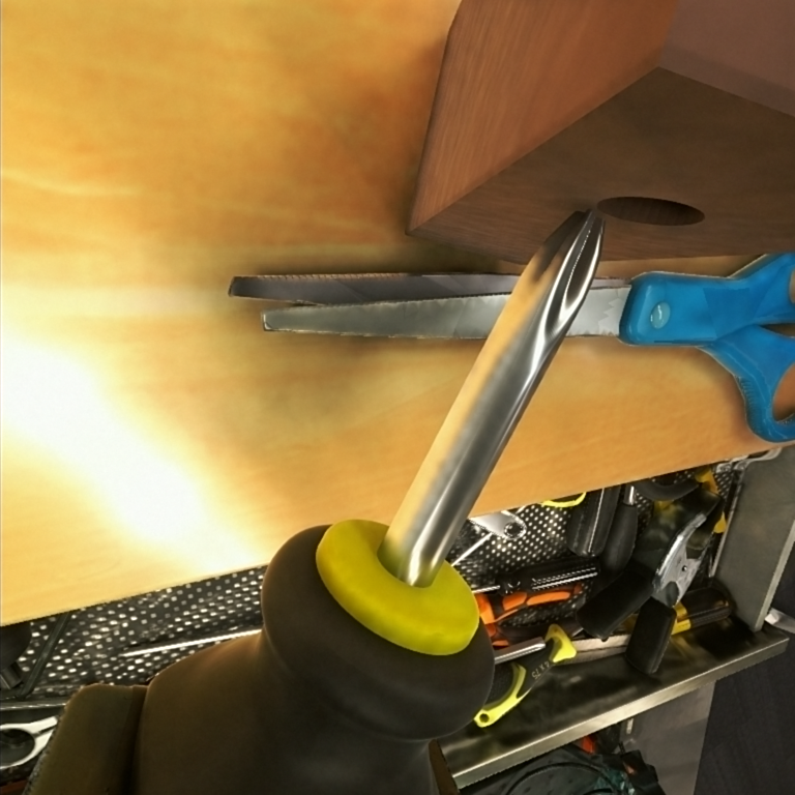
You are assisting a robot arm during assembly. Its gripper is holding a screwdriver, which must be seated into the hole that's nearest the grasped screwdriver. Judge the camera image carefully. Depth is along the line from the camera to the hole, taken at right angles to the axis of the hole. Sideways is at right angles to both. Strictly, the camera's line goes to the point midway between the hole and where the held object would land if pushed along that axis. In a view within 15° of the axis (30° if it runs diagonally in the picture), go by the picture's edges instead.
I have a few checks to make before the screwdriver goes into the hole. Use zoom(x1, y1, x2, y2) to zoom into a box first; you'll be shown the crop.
zoom(430, 130, 780, 480)
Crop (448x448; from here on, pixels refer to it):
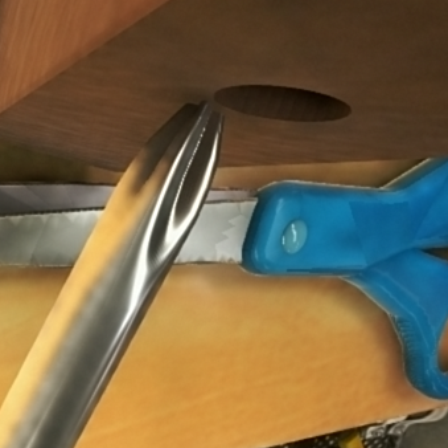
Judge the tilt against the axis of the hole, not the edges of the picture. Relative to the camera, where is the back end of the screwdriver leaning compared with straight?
Toward the camera
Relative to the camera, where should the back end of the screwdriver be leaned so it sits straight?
Away from the camera
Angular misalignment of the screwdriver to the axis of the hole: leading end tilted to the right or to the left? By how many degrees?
right, 10 degrees
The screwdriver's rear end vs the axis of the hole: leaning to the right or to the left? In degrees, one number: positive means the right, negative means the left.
-10
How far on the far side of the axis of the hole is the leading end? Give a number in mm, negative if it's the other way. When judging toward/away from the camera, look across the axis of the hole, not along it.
2.0
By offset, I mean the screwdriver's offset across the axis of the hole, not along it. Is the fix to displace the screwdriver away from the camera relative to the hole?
No
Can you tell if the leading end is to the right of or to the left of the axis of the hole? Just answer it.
left
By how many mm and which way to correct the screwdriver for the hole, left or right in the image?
4.2 mm right
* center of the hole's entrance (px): (278,104)
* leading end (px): (204,110)
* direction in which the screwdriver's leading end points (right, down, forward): [0.45, -0.89, -0.10]
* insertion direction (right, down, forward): [0.22, -0.94, -0.26]
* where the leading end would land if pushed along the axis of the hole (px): (207,102)
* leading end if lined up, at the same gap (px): (275,113)
